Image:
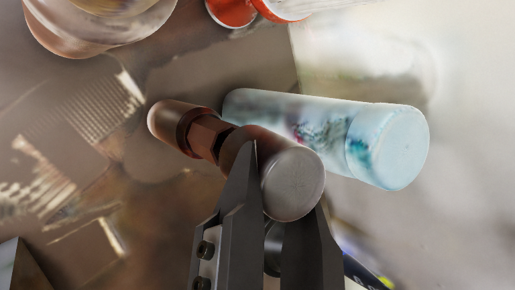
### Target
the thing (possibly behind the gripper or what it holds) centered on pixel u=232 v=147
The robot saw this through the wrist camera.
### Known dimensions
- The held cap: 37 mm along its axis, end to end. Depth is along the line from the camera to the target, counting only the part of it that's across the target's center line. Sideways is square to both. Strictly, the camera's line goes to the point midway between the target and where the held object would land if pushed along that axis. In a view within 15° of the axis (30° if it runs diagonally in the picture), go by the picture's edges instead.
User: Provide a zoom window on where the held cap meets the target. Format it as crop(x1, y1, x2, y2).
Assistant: crop(170, 100, 310, 240)
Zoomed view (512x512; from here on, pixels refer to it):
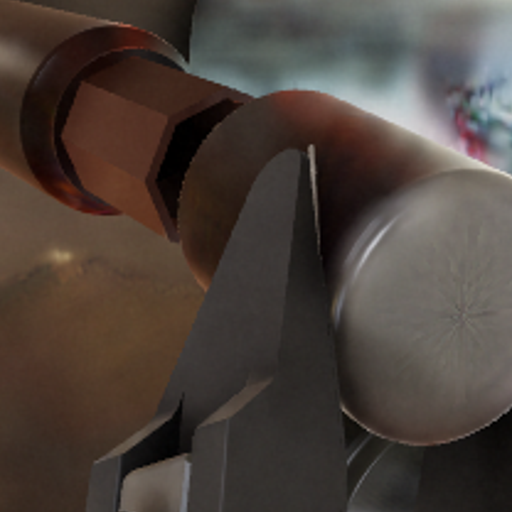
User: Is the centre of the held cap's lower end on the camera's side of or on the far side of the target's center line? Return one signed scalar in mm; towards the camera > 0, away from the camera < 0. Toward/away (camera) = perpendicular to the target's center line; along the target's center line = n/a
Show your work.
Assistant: Leading end at (286, 204), target at (227, 173)
Gap along the axis ≈ 21.2 mm
Pushed straight on, it lands at (211, 169)
Its miss has a component of 16.1 px towards the camera
Scale that way ≈ 6.43 px/mm
Offset = 16.1 / 6.43 = 2.5 mm
Final answer: +2.5
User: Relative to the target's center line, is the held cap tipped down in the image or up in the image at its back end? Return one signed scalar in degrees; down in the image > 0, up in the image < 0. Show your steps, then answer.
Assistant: Leading end at (286, 204)
30 mm back along its center line: (419, 287)
If it were straight, that would be at (428, 270)
The difference has a component of 18.5 px down in the image
At about 9.77 px/mm, that's 18.5 / 9.77 = 1.9 mm
Its back end leans asin(1.9 / 30) = 4° that way, so its leading end points up in the image
Final answer: +4
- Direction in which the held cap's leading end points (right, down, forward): [-0.47, -0.26, 0.84]
